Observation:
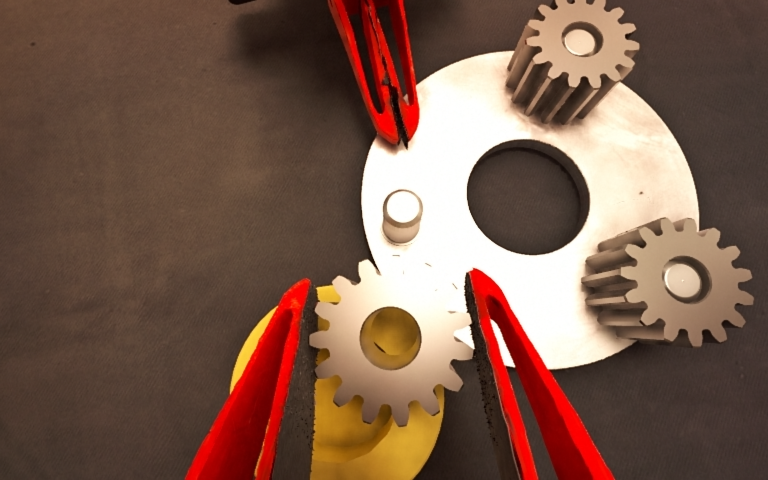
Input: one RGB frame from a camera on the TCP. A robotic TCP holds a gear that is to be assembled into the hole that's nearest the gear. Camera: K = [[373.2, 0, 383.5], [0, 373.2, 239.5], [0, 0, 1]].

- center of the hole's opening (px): (336, 393)
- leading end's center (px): (394, 330)
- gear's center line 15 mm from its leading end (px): (392, 334)
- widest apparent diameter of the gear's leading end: 136 px
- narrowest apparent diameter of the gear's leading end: 131 px
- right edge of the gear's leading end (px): (461, 330)
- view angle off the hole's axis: 13 degrees
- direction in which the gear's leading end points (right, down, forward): [0.07, 0.17, 0.98]

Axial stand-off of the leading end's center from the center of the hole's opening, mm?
Hard to tell from nearly end-on: about 10 to 25 mm. A side view would settle it.
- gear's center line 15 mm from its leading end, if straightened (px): (394, 331)
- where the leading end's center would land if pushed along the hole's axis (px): (394, 329)

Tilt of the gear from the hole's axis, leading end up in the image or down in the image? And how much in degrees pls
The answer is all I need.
3 degrees up

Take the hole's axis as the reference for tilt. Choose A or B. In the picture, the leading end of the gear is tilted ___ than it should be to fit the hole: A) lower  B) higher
B

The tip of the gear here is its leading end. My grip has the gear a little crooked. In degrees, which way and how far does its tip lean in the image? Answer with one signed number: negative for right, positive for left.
-2°

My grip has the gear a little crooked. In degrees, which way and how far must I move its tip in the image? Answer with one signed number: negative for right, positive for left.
2°

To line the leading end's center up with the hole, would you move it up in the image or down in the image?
down
